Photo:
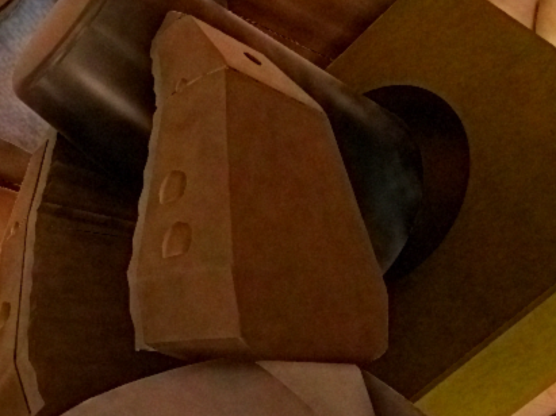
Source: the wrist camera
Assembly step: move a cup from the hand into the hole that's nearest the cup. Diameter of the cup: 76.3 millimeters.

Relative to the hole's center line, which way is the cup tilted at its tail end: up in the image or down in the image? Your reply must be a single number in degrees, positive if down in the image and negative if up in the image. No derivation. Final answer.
0
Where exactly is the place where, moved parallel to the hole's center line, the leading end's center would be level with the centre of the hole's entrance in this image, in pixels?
(344, 213)
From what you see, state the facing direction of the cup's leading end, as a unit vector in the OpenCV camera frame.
[0.71, 0.56, 0.43]
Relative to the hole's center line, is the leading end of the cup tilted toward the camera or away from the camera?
Toward
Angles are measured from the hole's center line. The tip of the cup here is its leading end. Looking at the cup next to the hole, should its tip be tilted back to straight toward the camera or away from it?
Its tip should be tilted back away from the camera.
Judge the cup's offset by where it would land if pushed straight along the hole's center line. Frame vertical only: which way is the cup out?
Toward the bottom
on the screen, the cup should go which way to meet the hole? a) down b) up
b
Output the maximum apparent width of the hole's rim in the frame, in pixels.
221 px
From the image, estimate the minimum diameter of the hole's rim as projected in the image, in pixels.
167 px
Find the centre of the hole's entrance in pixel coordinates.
(367, 179)
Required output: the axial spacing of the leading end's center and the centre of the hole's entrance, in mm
8.2 mm
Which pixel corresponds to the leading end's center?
(329, 203)
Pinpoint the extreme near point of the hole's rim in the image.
(448, 232)
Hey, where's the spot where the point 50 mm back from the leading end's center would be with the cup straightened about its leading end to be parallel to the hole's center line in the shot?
(225, 133)
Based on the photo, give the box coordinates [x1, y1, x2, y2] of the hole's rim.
[284, 85, 469, 290]
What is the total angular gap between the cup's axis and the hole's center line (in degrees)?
5°
